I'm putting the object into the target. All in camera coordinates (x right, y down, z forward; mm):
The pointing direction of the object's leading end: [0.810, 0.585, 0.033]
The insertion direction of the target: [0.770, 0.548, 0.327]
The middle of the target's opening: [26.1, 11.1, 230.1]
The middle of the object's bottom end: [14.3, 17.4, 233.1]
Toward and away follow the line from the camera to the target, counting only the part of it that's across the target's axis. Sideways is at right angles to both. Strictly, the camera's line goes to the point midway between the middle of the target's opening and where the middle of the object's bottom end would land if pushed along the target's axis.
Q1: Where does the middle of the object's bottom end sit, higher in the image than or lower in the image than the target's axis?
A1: Lower
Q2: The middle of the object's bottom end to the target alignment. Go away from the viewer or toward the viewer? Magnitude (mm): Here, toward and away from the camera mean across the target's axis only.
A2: 5 mm toward
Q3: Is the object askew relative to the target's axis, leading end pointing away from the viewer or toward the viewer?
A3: Toward
